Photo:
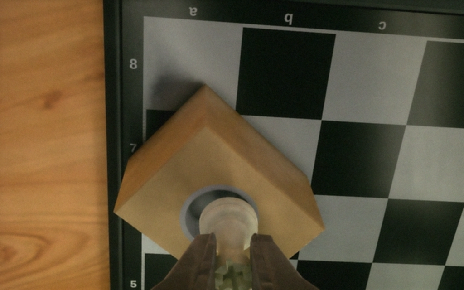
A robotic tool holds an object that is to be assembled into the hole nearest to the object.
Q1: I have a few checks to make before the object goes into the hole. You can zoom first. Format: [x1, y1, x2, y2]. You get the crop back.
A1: [170, 130, 330, 290]
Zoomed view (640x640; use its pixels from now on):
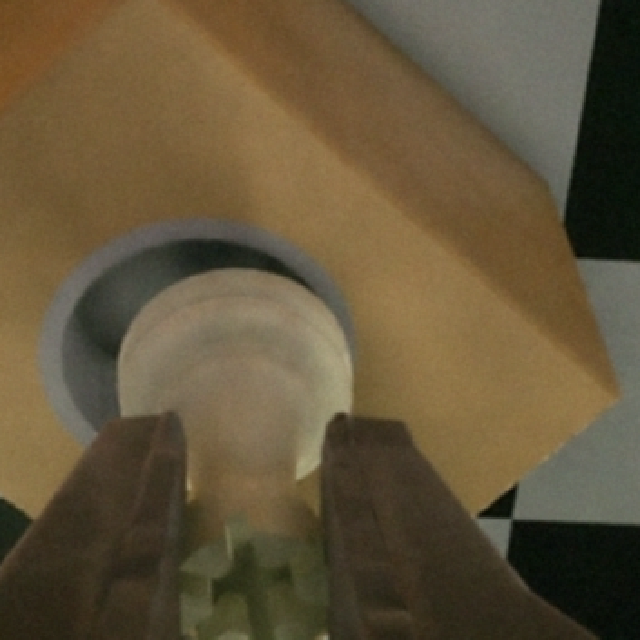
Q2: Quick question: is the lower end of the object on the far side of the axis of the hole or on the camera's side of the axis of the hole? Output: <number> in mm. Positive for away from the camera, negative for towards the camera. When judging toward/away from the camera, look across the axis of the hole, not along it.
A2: -1
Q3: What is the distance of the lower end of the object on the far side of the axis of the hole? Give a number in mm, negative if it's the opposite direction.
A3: -1
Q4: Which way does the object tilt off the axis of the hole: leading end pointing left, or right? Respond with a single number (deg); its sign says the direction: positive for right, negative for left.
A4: -0.5
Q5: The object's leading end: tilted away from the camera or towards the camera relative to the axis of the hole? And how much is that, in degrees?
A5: away, 0.1°
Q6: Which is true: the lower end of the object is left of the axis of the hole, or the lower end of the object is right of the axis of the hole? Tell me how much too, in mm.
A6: right, 3 mm
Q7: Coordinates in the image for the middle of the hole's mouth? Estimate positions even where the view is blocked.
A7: [197, 356]
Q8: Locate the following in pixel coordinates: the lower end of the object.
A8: [233, 365]
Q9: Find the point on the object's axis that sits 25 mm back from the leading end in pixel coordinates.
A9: [250, 576]
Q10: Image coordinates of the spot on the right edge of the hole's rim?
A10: [334, 348]
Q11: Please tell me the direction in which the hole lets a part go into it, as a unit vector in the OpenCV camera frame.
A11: [-0.04, -0.43, 0.90]
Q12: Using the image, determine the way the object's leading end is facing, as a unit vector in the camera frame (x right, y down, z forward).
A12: [-0.05, -0.43, 0.90]
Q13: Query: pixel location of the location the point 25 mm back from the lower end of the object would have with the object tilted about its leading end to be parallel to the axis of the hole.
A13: [247, 577]
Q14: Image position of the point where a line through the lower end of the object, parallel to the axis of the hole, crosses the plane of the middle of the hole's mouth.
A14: [232, 347]
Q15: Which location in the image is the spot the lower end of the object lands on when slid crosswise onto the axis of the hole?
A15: [198, 374]
